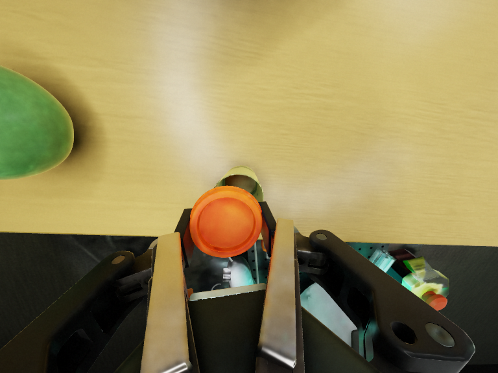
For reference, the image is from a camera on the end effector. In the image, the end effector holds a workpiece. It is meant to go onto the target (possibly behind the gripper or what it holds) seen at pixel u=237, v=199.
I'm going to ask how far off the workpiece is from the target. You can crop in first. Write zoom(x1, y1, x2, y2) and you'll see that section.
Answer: zoom(150, 130, 290, 270)
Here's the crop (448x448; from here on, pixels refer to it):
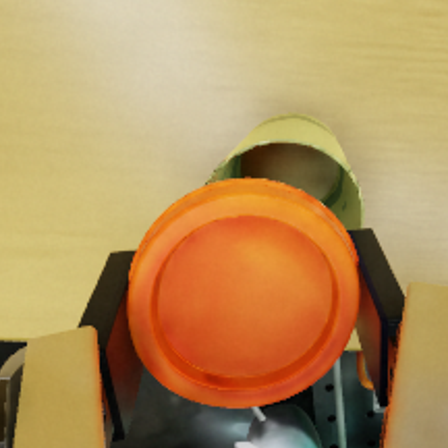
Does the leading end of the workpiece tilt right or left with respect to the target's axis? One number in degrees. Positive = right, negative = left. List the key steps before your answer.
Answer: Leading end at (245, 290)
10 mm back along its center line: (244, 312)
If it were straight, that would be at (243, 317)
The difference has a component of 1.0 px right
At about 4.86 px/mm, that's 1.0 / 4.86 = 0.2 mm
Its back end leans asin(0.2 / 10) = 1° that way, so its leading end points left
So: -1
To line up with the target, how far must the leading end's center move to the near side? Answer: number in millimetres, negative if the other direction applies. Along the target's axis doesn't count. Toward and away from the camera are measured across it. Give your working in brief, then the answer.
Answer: Leading end at (245, 290), target at (281, 222)
Gap along the axis ≈ 23.9 mm
Pushed straight on, it lands at (249, 240)
Its miss has a component of 19.2 px to the far side
Scale that way ≈ 3.39 px/mm
Offset = 19.2 / 3.39 = 5.7 mm
So: 5.7
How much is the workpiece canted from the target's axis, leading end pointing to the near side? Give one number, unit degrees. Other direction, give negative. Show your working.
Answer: Leading end at (245, 290)
10 mm back along its center line: (244, 312)
If it were straight, that would be at (243, 317)
The difference has a component of 4.4 px to the near side
At about 4.06 px/mm, that's 4.4 / 4.06 = 1.1 mm
Its back end leans asin(1.1 / 10) = 6° that way, so its leading end points to the far side
So: -6
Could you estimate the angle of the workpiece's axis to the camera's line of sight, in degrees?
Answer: 27
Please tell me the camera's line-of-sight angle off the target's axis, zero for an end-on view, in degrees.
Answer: 26
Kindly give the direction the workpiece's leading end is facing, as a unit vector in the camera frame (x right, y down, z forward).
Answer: [-0.10, -0.26, 0.96]
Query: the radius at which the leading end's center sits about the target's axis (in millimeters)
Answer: 9.9
